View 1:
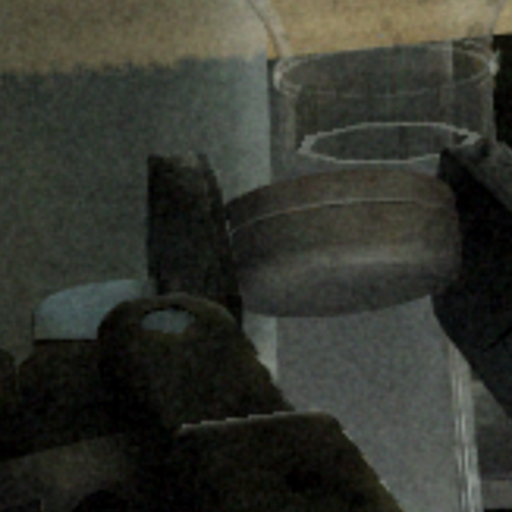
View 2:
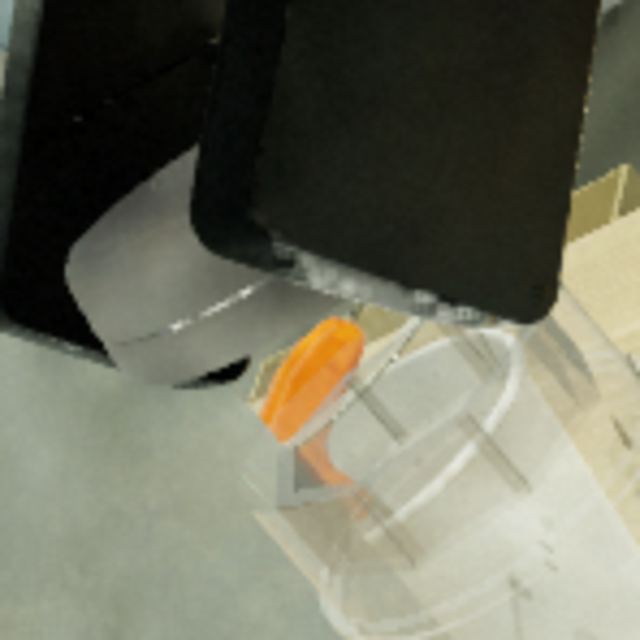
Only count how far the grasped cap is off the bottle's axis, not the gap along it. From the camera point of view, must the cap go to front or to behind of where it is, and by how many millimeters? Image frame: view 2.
To front, 8.5 mm
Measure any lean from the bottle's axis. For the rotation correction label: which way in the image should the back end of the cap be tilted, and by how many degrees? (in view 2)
Left, 7°
